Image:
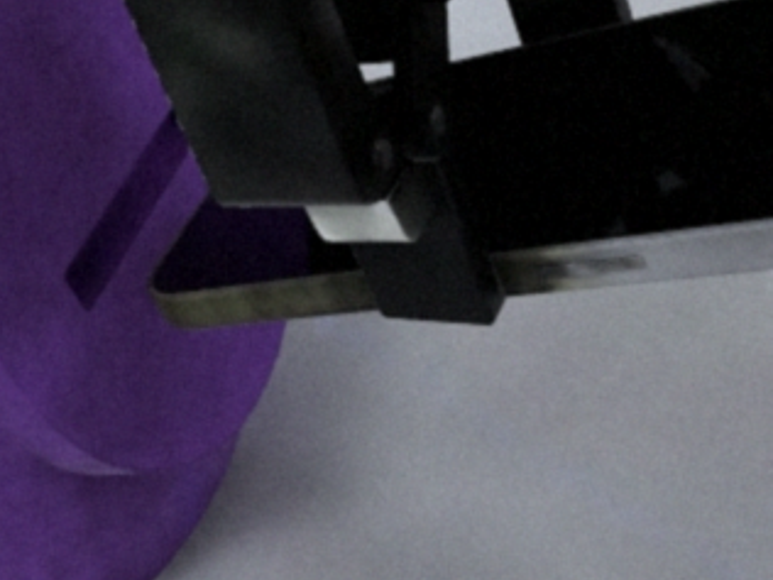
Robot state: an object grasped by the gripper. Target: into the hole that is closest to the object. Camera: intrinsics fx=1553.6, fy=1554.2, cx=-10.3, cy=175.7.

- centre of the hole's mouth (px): (142,189)
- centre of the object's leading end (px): (211,212)
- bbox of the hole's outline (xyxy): [62, 78, 211, 314]
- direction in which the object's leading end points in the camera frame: [-0.67, 0.15, 0.73]
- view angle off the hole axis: 53°
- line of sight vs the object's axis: 51°
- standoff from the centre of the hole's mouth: 21.9 mm
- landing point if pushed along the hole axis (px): (135,225)
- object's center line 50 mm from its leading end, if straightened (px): (413,178)
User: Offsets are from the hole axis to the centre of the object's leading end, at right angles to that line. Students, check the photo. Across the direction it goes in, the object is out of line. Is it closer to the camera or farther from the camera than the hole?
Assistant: Closer
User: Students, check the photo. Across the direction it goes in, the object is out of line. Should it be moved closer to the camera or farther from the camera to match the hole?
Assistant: Farther
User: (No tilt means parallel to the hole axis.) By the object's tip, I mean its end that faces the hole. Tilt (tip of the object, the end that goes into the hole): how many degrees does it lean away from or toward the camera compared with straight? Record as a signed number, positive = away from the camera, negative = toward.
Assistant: 5°
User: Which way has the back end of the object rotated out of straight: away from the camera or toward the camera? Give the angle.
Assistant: Toward the camera, 5°
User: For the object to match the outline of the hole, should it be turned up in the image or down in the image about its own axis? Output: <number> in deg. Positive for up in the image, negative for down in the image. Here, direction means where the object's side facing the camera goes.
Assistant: -2
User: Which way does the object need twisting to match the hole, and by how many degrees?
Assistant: Counterclockwise, 2°
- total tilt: 5°
